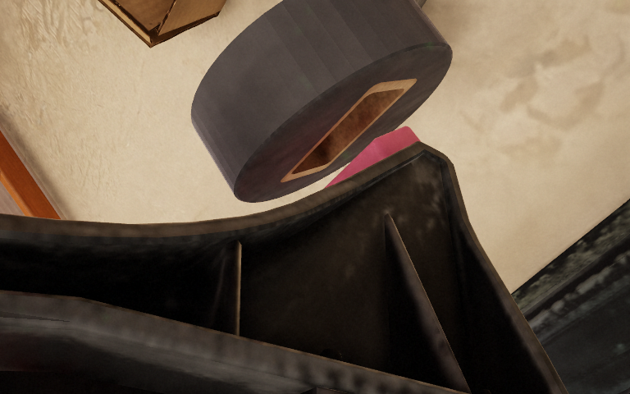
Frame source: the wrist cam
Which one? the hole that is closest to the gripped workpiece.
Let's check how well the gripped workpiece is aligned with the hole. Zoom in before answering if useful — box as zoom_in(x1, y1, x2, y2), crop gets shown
zoom_in(200, 30, 450, 280)
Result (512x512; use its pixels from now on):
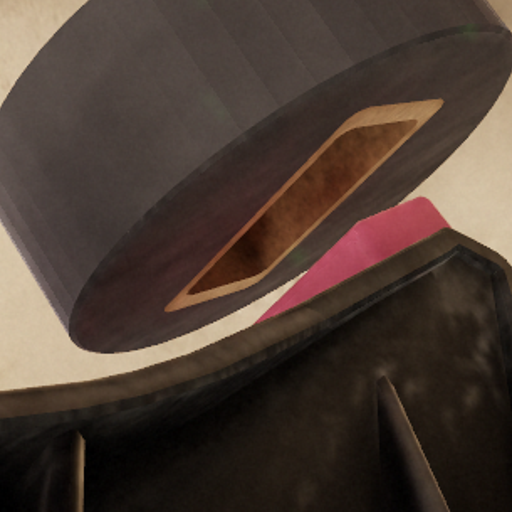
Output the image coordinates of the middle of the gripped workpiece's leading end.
x=310, y=283
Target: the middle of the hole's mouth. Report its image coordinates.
x=297, y=211
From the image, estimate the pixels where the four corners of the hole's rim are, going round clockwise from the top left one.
x=345, y=128, x=423, y=117, x=261, y=274, x=180, y=298
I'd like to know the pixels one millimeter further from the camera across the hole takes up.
1.7
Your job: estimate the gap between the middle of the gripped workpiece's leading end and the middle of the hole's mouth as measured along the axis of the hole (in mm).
10.9
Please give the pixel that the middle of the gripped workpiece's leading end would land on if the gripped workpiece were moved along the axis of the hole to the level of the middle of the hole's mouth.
x=273, y=227
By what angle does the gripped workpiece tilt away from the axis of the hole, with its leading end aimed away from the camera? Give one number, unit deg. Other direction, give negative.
-2.5
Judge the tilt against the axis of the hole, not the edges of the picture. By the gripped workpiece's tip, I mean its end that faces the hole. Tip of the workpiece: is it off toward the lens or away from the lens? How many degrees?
Toward the lens, 2.5°
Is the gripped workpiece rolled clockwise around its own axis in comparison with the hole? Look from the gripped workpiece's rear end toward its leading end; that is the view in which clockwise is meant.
no
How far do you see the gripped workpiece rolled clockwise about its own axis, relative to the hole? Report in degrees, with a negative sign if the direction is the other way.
-3.4
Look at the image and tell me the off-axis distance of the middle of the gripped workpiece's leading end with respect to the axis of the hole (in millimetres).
4.7
